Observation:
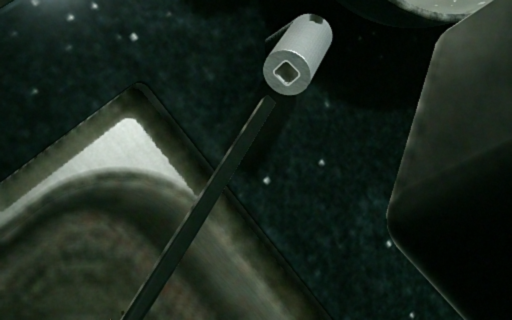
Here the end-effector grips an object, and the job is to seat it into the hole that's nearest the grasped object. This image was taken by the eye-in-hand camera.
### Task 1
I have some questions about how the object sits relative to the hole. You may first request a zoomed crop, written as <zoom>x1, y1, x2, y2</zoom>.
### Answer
<zoom>210, 20, 330, 140</zoom>
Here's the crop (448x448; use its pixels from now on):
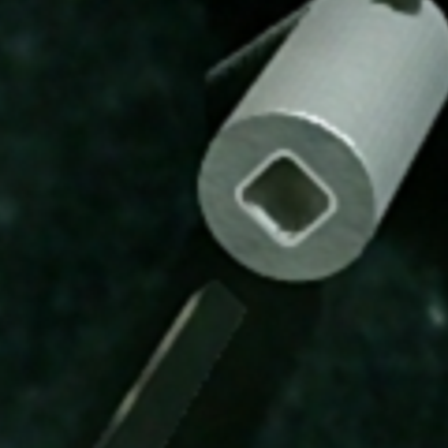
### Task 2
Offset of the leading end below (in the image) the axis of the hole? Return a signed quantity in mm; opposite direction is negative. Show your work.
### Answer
Leading end at [219, 303], hole at [285, 198]
Gap along the axis ≈ 36.3 mm
Pushed straight in, it lands at [298, 178]
Its miss has a component of 22.4 px toward the top of the picture
Scale that way ≈ 6.71 px/mm
Offset = 22.4 / 6.71 = 3.3 mm
Final answer: -3.3
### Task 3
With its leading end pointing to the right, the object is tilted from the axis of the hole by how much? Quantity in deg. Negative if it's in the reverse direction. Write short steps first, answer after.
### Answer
Leading end at [219, 303]
20 mm back along its center line: [169, 383]
If it were straight, that would be at [167, 384]
The difference has a component of 1.6 px to the right
At about 8.41 px/mm, that's 1.6 / 8.41 = 0.2 mm
Its rear end leans asin(0.2 / 20) = 1° that way, so its leading end points to the left
Final answer: -1
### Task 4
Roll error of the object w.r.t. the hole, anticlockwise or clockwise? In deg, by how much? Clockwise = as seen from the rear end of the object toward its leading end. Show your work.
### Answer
Across its leading end, its midline runs from [202, 286] to [235, 320]
Matched to the hole, that would run from [202, 287] to [236, 320]
So it's rolled about 1° clockwise
Final answer: 1 degree clockwise
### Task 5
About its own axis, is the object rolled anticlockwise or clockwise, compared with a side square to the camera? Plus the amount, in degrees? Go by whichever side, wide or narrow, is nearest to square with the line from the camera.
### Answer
15 degrees clockwise
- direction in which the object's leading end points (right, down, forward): [0.30, -0.54, 0.79]
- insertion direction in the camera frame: [0.31, -0.55, 0.78]
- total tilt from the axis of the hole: 1 degree
